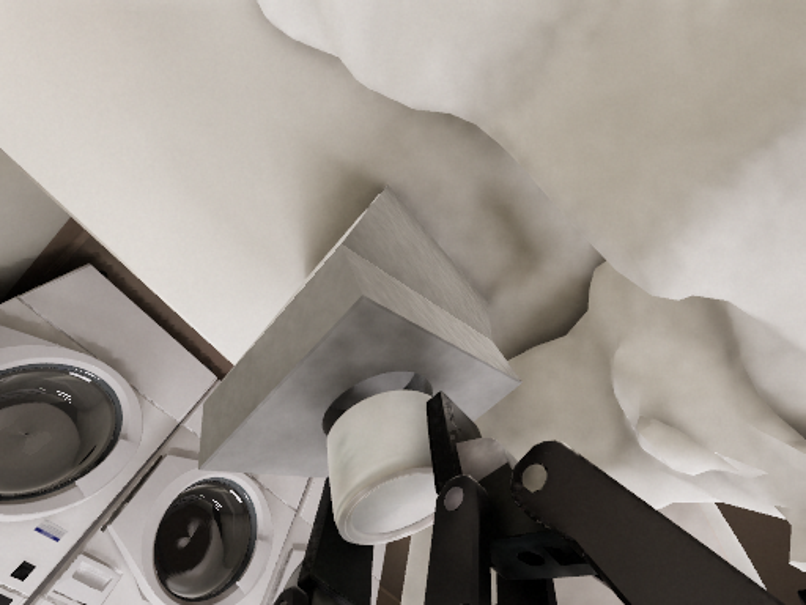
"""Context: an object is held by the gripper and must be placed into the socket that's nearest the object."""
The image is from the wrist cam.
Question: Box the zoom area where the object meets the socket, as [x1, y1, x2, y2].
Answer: [310, 350, 520, 560]
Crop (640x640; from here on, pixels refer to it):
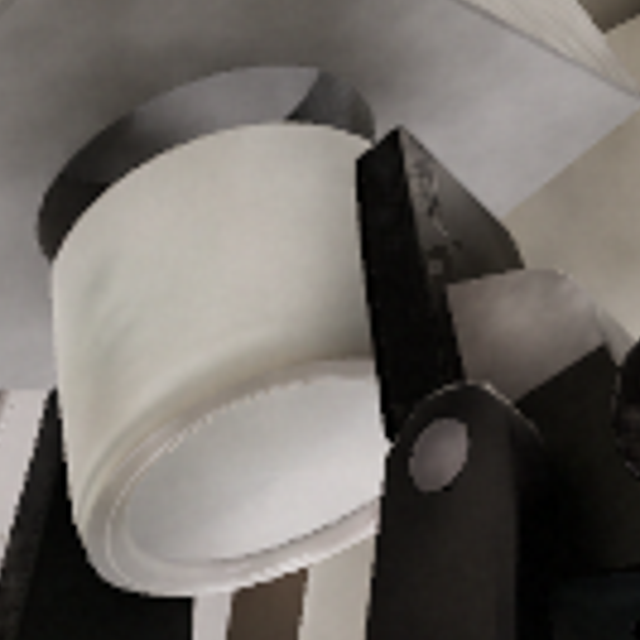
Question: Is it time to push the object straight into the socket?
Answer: Not yet. Swing the object's back end 4 deg right and 7 deg farther from the camera, pivoting on its leading end. Move the object 2.0 mm farther from the camera. Then guide it straight in.
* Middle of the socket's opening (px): (216, 185)
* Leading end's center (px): (241, 249)
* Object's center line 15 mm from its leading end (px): (271, 367)
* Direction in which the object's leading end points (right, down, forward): [-0.25, -0.56, 0.79]
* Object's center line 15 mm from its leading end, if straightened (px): (283, 370)
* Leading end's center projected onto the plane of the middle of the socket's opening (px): (216, 177)
